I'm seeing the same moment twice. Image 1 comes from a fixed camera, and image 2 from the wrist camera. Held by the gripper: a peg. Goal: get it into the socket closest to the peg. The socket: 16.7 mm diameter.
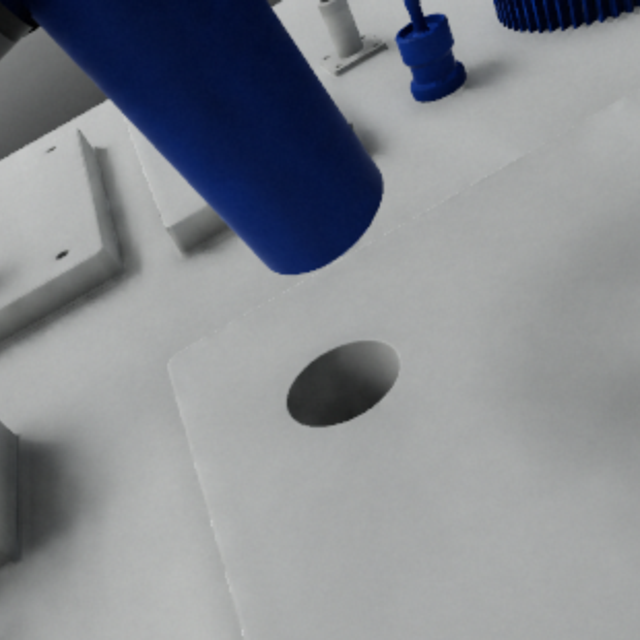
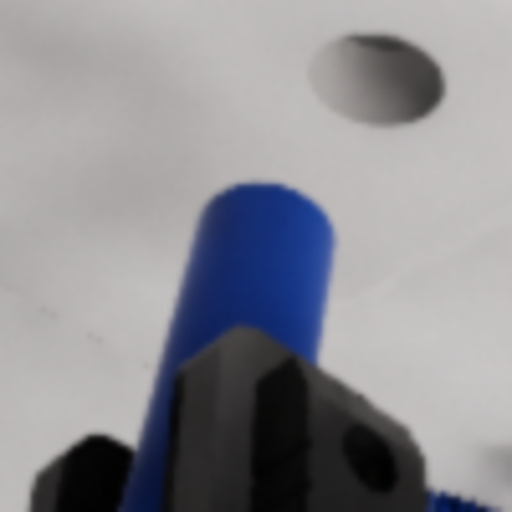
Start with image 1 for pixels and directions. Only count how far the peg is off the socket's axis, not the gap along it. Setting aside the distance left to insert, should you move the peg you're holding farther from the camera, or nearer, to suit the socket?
Farther

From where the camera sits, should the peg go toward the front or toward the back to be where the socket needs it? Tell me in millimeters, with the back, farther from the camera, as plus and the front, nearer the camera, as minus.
+7 mm

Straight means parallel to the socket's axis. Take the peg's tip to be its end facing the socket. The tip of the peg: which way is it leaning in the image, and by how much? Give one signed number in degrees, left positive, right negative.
-11°

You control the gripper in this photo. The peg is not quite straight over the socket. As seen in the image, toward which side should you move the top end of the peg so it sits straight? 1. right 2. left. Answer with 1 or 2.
1

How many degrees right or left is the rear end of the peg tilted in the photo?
11° left.

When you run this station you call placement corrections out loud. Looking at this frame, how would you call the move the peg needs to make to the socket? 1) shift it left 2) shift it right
1

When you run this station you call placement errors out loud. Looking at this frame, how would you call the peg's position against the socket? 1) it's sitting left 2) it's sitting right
2

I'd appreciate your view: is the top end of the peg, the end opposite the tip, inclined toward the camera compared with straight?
Yes

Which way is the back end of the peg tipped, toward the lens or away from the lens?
Toward the lens
